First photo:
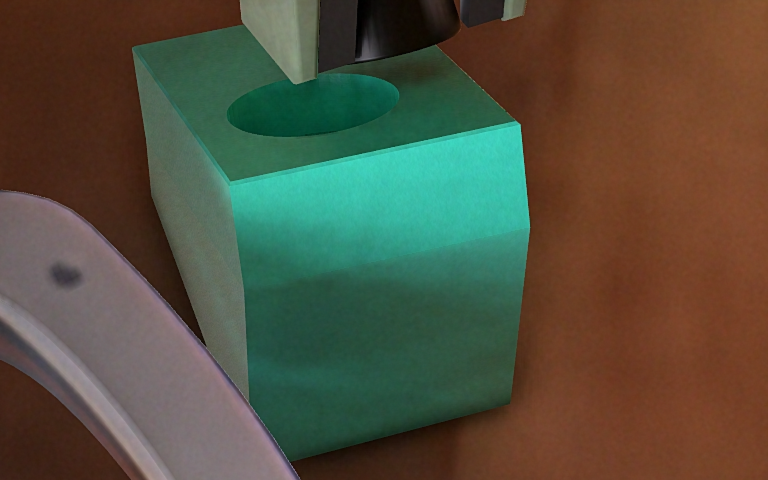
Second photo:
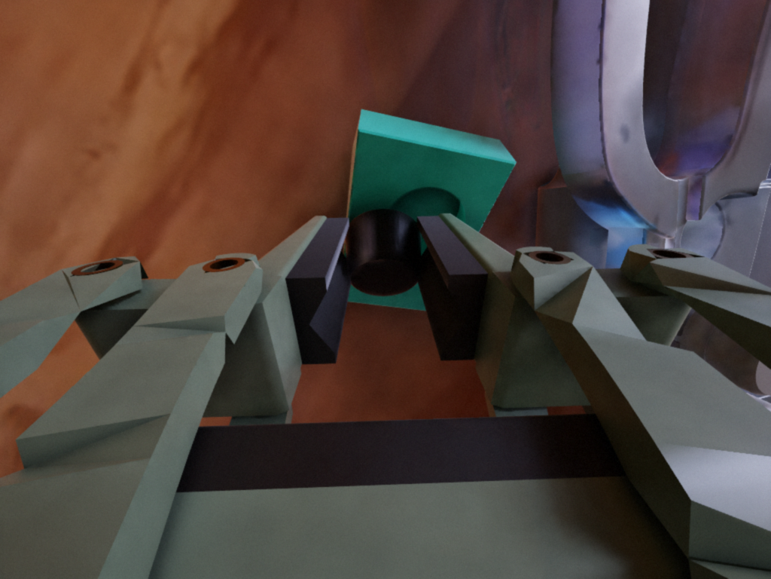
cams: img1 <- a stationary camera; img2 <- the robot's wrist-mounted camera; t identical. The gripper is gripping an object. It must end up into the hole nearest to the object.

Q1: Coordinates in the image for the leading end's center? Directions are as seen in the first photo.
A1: (386, 45)
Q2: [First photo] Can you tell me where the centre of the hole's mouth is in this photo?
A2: (312, 104)
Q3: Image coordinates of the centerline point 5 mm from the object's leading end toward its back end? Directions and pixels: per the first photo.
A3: (380, 19)
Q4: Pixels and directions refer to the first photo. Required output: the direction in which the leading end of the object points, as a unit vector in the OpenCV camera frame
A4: [0.21, 0.95, 0.23]
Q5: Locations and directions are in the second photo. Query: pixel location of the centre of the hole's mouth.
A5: (424, 224)
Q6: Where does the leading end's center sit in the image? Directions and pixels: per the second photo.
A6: (383, 236)
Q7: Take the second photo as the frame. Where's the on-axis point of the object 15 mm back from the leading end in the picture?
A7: (384, 269)
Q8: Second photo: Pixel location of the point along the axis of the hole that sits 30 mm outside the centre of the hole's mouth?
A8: (434, 278)
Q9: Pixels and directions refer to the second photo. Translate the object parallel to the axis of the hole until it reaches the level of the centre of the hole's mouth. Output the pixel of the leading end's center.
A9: (383, 225)
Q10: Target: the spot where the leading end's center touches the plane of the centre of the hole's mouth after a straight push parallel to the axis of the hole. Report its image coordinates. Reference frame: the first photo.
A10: (390, 81)
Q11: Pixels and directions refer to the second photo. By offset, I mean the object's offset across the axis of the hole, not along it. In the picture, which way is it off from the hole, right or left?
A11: left
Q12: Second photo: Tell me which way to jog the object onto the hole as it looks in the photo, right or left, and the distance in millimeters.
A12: Right, 16 millimeters
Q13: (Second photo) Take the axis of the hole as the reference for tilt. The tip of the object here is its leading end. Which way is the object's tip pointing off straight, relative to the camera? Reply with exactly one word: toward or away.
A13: toward
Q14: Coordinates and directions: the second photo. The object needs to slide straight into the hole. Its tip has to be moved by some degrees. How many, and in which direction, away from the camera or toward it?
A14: 11 degrees, away from the camera.
